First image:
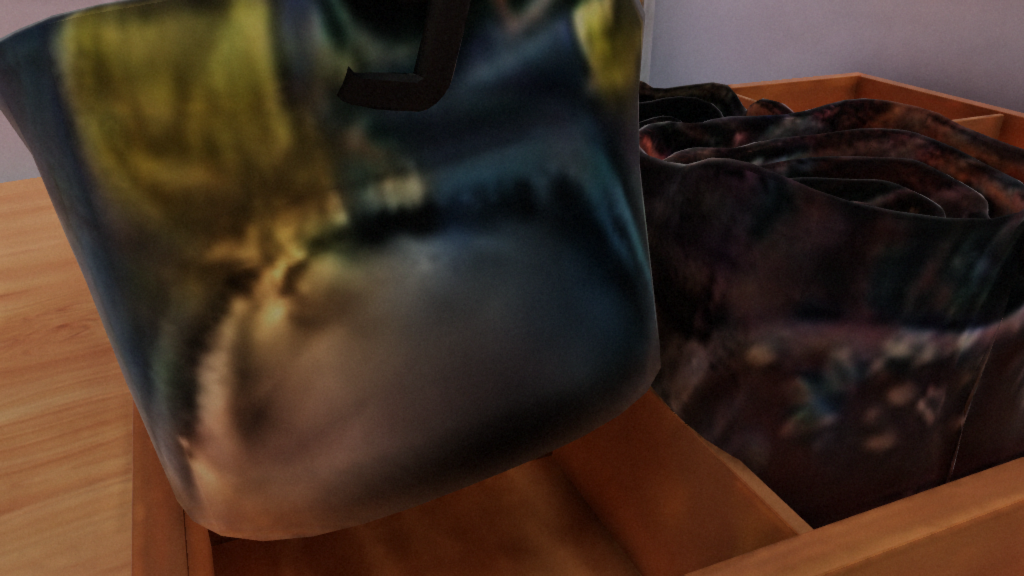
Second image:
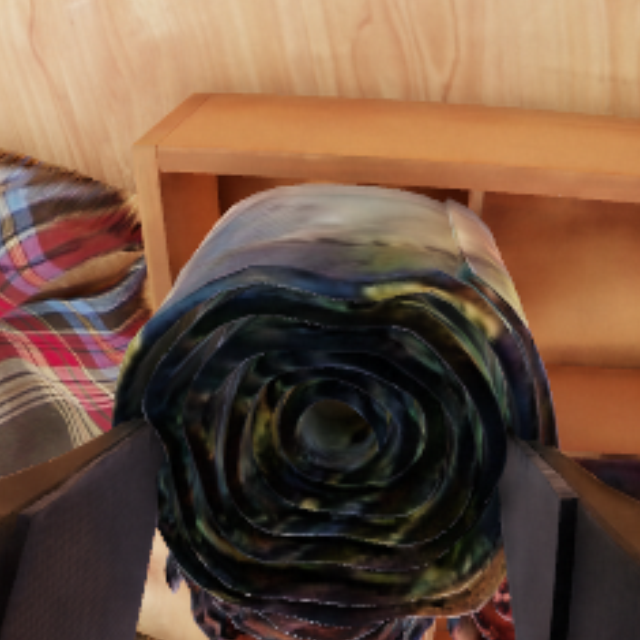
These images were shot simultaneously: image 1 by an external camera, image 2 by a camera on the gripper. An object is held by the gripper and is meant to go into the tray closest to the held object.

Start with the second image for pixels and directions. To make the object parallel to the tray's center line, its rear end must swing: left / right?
left
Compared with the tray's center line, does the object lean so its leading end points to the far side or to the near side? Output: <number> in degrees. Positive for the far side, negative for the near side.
10
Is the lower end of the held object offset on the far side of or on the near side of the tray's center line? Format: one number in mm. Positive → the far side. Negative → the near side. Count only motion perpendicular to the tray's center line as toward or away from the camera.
-6
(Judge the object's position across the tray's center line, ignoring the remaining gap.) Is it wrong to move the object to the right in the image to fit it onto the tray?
Yes
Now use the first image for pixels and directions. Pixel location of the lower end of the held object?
(403, 359)
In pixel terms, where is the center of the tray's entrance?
(442, 443)
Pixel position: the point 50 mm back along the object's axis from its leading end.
(326, 66)
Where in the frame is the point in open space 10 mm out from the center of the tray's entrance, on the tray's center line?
(440, 393)
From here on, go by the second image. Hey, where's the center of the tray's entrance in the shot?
(313, 317)
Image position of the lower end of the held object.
(350, 334)
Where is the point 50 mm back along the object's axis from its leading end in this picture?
(337, 443)
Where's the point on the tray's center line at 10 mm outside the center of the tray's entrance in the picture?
(305, 338)
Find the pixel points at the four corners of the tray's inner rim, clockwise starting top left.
(158, 169), (474, 188), (450, 443), (190, 414)
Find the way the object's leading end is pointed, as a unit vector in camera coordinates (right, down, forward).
[0.04, -0.33, 0.94]
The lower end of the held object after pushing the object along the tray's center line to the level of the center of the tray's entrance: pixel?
(356, 312)
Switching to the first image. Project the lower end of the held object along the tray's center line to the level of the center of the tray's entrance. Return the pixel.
(407, 409)
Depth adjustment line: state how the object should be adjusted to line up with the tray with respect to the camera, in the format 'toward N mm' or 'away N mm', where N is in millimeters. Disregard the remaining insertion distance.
toward 11 mm
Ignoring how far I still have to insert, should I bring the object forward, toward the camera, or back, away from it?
I should bring it forward.
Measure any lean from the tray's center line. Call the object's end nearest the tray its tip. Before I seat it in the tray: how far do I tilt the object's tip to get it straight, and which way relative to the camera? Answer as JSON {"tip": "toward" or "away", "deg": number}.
{"tip": "away", "deg": 3}
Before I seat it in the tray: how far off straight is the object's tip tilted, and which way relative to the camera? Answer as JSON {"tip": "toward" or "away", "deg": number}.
{"tip": "toward", "deg": 3}
